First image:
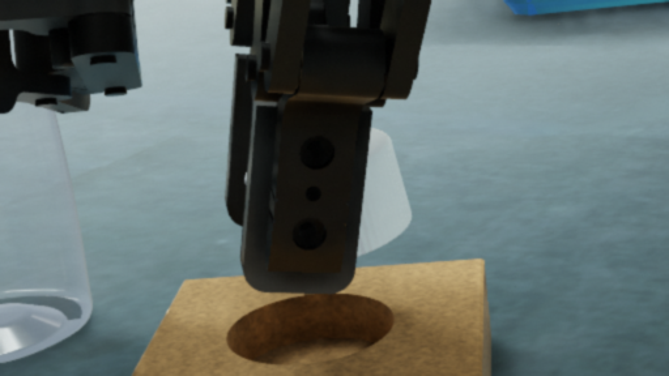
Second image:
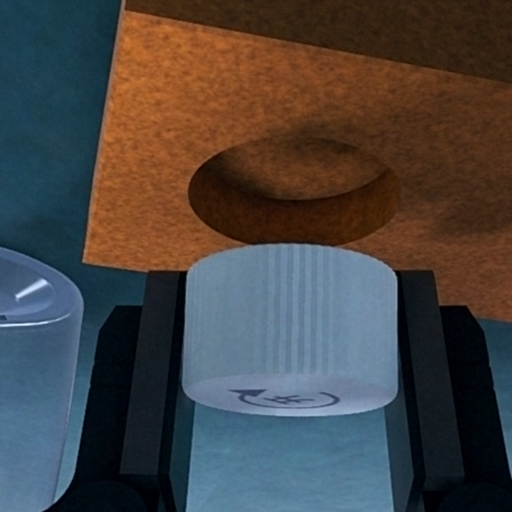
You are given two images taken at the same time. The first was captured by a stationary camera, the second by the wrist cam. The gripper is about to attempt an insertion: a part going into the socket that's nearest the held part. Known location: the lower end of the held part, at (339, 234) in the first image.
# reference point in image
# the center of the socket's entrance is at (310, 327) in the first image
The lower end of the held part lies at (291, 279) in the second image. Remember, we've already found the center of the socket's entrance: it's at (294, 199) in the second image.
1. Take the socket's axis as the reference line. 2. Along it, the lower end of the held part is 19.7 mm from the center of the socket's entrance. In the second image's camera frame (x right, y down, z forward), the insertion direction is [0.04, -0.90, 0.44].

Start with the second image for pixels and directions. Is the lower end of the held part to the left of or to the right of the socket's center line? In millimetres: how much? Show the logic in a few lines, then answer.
Leading end at (291, 279), socket at (294, 199)
Gap along the axis ≈ 19.7 mm
Pushed straight in, it lands at (293, 170)
Its miss has a component of 1.7 px left
Scale that way ≈ 6.04 px/mm
Offset = 1.7 / 6.04 = 0.3 mm
Final answer: 0.3 mm left
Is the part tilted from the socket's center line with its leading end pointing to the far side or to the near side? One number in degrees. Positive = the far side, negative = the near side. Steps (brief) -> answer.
If it were straight, the part would be seen about 63° from end-on
It's seen about 72° from end-on
Its back end leans 72 - 63 = 9° to the far side, so its leading end points to the near side
Final answer: -9
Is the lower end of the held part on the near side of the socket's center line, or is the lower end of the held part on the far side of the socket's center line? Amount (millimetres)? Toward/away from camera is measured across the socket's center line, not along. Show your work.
The second image: leading end at (291, 279), socket at (294, 199)
The first image: leading end at (339, 234), socket at (310, 327)
Let g be the gap along the axis, d the offset away from the second image's camera, and s the offset to the right in the second image
s ≈ -0.3 mm
In the second image it looks 12.1 mm out along the axis: 0.85 g + 0.53 d = 12.1
In the first image it looks 8.7 mm across the axis (right is positive): -1.0 d + 0.09 s = 8.7
Solving: g = 19.7 mm, d = -8.7 mm
Final answer: 8.7 mm to the near side
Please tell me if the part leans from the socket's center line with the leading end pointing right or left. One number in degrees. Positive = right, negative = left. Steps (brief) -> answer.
Leading end at (291, 279)
10 mm back along its center line: (290, 342)
If it were straight, that would be at (290, 339)
The difference has a component of 0.1 px left
At about 6.76 px/mm, that's 0.1 / 6.76 = 0.0 mm
Its back end leans asin(0.0 / 10) = 0° that way
Final answer: 0
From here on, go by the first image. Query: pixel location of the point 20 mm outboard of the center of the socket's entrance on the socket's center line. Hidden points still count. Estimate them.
(298, 240)
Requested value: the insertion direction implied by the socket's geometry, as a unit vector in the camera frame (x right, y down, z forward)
[0.12, 0.94, 0.31]
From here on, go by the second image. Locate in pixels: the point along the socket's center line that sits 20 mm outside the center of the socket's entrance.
(292, 305)
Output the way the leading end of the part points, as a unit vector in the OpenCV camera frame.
[0.04, -0.95, 0.30]
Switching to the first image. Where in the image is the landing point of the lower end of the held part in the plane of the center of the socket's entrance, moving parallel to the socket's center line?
(350, 319)
